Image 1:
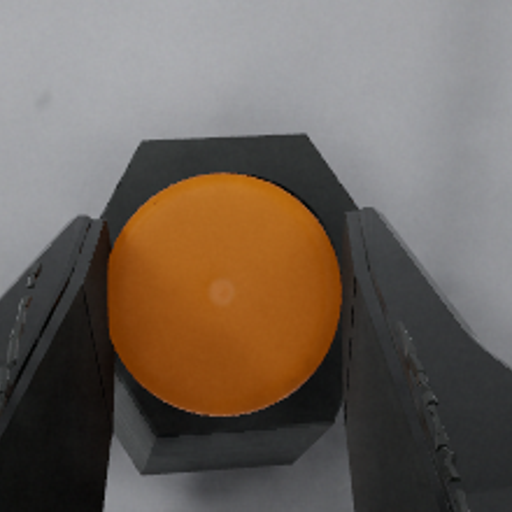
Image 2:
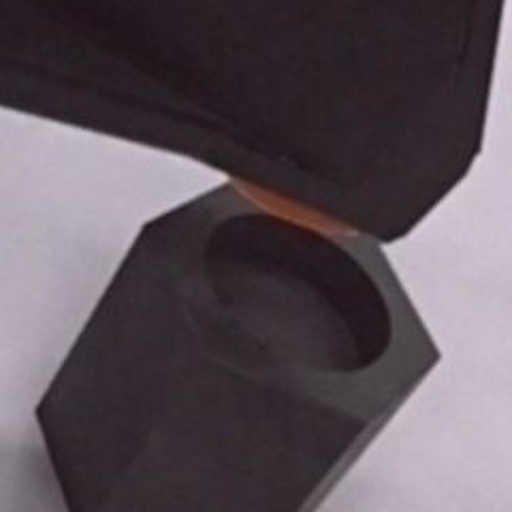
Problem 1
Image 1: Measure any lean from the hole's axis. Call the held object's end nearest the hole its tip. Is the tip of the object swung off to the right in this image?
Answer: Yes.
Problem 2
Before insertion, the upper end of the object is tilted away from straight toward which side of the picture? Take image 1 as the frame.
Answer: Left
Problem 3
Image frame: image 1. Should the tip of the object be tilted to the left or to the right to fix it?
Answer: The tip should be tilted to the left.
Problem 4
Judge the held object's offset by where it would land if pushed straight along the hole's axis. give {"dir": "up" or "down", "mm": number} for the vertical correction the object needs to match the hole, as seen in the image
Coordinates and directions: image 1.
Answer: {"dir": "up", "mm": 5}
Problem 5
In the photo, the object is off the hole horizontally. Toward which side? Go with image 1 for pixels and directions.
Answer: The left side
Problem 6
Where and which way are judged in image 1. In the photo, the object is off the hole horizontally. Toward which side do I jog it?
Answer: The right side
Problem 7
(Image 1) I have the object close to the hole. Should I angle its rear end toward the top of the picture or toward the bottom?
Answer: Top
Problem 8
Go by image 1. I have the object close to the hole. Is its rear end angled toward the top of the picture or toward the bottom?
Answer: Bottom
